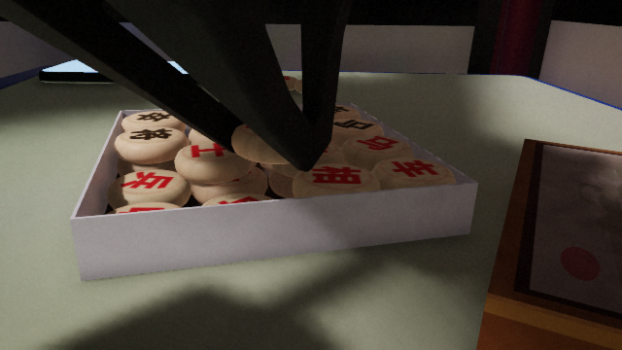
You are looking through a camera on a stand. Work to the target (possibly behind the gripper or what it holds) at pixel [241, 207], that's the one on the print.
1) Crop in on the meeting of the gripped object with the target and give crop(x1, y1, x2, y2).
crop(130, 0, 400, 270)
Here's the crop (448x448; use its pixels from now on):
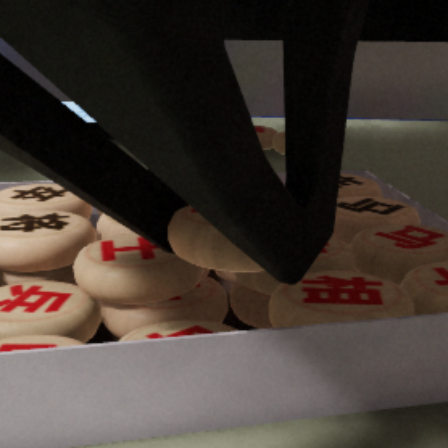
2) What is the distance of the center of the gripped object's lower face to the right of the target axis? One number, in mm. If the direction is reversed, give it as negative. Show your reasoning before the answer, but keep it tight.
Lower end at (241, 253), target at (183, 343)
Gap along the axis ≈ 13.3 mm
Pushed straight on, it lands at (241, 319)
Its miss has a component of 58.0 px to the right
Scale that way ≈ 5.44 px/mm
Offset = 58.0 / 5.44 = 10.7 mm
So: +10.7
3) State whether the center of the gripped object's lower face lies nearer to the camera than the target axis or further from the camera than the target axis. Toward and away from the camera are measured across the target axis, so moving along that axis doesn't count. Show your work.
Lower end at (241, 253), target at (183, 343)
Gap along the axis ≈ 13.3 mm
Pushed straight on, it lands at (241, 319)
Its miss has a component of 22.6 px further from the camera
Scale that way ≈ 2.23 px/mm
Offset = 22.6 / 2.23 = 10.1 mm
So: further
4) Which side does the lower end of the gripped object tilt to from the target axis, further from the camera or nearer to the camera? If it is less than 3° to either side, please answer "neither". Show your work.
Lower end at (241, 253)
10 mm back along its center line: (242, 201)
If it were straight, that would be at (241, 201)
The difference has a component of 0.3 px further from the camera
At about 1.43 px/mm, that's 0.3 / 1.43 = 0.2 mm
Its top leans asin(0.2 / 10) = 1° that way, so its lower end points nearer to the camera
So: neither
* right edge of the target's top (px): (254, 341)
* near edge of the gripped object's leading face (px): (244, 276)
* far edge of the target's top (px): (185, 315)
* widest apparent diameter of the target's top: 141 px
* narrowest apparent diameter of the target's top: 60 px
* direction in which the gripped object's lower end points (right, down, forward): [-0.04, 0.94, 0.34]
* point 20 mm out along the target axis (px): (180, 235)
